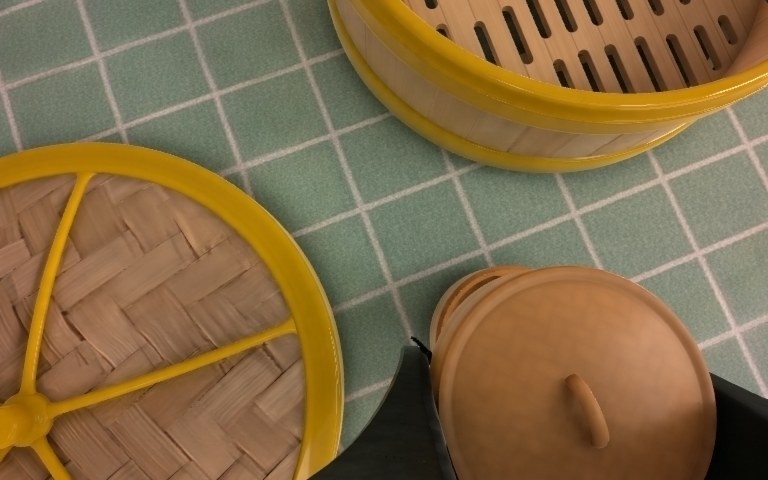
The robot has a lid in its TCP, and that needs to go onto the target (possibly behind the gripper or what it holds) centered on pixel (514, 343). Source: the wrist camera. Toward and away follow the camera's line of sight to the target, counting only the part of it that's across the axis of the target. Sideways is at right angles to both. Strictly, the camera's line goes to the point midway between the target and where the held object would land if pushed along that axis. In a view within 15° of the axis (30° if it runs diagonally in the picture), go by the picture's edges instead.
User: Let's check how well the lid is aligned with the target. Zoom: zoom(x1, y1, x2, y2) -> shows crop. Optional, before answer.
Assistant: zoom(260, 50, 690, 480)
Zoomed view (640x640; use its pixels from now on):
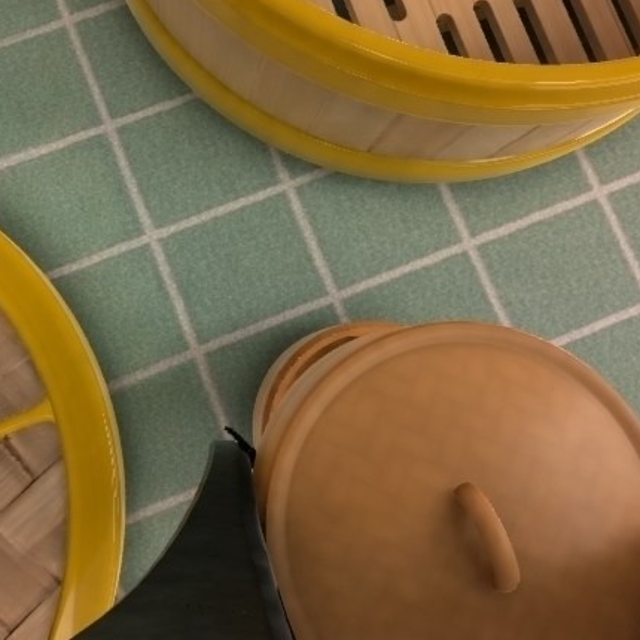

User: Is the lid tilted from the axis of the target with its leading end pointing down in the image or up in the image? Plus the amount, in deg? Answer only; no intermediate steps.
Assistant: Up, 1°

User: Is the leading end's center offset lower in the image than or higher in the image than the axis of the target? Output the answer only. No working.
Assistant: Lower

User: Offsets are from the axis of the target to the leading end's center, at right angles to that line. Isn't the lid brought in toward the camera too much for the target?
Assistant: Yes

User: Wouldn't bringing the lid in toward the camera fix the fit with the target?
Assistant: No

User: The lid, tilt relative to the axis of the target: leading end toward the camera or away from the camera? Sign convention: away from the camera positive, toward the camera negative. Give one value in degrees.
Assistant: 1
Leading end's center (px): (426, 502)
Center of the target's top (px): (378, 436)
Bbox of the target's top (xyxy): [269, 326, 488, 550]
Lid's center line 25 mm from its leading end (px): (497, 544)
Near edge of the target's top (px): (276, 391)
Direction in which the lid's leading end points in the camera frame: [0.00, 0.12, 0.99]
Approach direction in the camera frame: [-0.02, 0.13, 0.99]
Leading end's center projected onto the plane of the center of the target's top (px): (340, 455)
